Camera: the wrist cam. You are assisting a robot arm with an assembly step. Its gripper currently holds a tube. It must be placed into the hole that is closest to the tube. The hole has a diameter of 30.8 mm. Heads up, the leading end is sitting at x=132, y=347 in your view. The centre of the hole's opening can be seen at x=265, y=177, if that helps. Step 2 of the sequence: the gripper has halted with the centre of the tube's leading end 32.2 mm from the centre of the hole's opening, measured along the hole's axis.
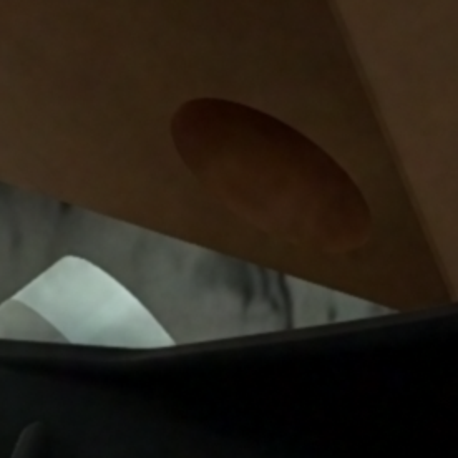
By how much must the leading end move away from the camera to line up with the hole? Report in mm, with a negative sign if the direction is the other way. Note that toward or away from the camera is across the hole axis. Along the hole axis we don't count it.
7
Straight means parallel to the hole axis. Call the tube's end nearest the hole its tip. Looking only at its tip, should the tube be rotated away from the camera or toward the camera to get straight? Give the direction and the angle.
Toward the camera, 2°
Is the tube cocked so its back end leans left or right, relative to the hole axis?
Left
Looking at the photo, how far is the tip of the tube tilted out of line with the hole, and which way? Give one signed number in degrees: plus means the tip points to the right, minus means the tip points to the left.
13°
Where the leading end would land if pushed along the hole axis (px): x=277, y=156
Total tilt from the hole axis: 13°
